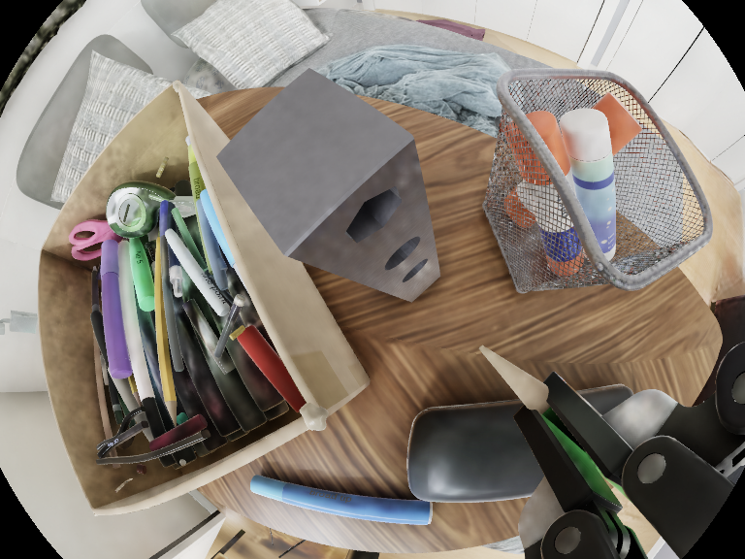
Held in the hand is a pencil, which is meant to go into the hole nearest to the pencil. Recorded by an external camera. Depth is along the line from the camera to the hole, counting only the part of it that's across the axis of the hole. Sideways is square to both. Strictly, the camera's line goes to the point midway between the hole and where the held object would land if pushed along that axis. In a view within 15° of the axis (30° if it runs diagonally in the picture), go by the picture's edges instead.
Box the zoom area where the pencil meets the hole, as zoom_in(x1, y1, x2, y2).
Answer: zoom_in(290, 160, 580, 450)
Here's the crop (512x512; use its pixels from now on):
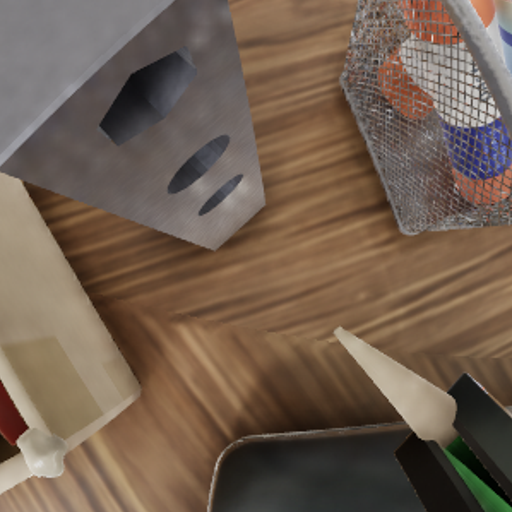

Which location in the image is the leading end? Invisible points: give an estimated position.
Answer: [336, 329]

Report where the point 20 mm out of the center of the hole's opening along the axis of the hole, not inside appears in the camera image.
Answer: [285, 258]

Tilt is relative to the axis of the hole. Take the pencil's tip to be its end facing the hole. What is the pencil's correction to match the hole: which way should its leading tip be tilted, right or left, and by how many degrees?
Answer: Right, 7.8 degrees

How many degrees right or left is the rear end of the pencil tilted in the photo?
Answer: 7.8° right.

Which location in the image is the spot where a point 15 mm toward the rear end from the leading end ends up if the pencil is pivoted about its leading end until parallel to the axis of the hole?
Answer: [395, 399]

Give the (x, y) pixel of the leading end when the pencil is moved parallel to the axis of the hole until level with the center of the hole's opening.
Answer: [192, 169]

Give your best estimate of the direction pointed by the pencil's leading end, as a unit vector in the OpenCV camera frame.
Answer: [-0.71, -0.62, 0.33]

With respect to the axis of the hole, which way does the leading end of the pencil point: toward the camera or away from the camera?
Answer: Away

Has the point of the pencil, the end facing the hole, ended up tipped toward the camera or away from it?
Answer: Away from it

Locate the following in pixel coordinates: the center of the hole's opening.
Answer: [199, 165]

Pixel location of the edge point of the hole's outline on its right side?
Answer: [229, 136]
